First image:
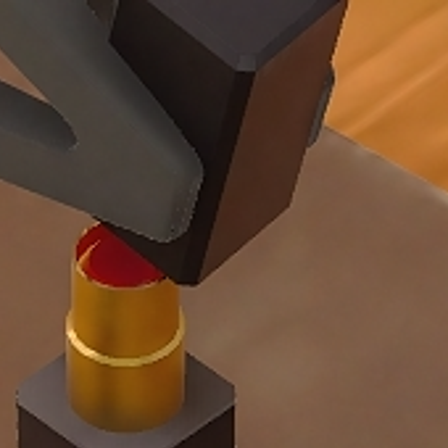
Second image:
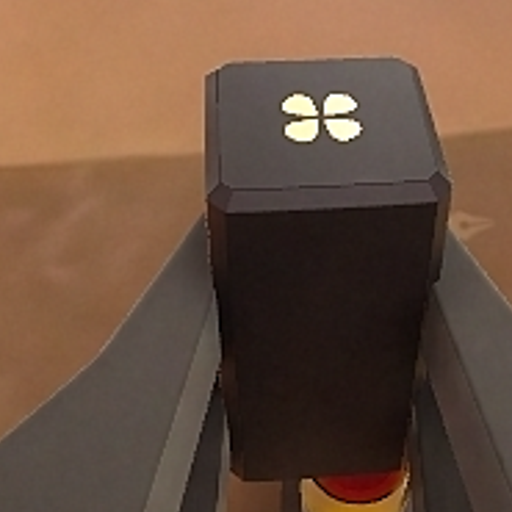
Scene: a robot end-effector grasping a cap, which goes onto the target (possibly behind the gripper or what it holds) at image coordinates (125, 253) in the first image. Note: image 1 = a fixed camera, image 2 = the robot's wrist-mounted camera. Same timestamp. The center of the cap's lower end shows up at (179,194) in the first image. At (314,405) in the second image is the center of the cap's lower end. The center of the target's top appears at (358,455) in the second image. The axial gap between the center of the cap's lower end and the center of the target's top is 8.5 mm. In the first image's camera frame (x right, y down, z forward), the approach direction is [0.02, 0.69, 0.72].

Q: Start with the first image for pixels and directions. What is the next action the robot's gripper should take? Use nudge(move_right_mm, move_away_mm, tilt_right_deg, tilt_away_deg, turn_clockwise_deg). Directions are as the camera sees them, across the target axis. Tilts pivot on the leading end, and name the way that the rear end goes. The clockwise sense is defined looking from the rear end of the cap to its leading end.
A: nudge(-6.4, -1.3, -9, 10, 0)
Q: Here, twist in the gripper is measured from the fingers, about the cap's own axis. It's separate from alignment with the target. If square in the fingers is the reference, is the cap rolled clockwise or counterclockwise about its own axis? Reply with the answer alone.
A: Counterclockwise
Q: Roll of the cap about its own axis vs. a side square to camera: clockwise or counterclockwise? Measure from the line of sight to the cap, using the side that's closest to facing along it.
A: Clockwise
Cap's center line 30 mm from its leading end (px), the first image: (219,43)
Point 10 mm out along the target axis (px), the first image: (125,192)
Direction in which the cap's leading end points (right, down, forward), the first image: [-0.13, 0.55, 0.82]
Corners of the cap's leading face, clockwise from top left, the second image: (224,342), (388,333), (414,470), (229,483)
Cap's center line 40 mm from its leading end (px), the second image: (320,150)
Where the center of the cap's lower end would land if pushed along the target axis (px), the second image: (314,429)
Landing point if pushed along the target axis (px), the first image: (179,246)
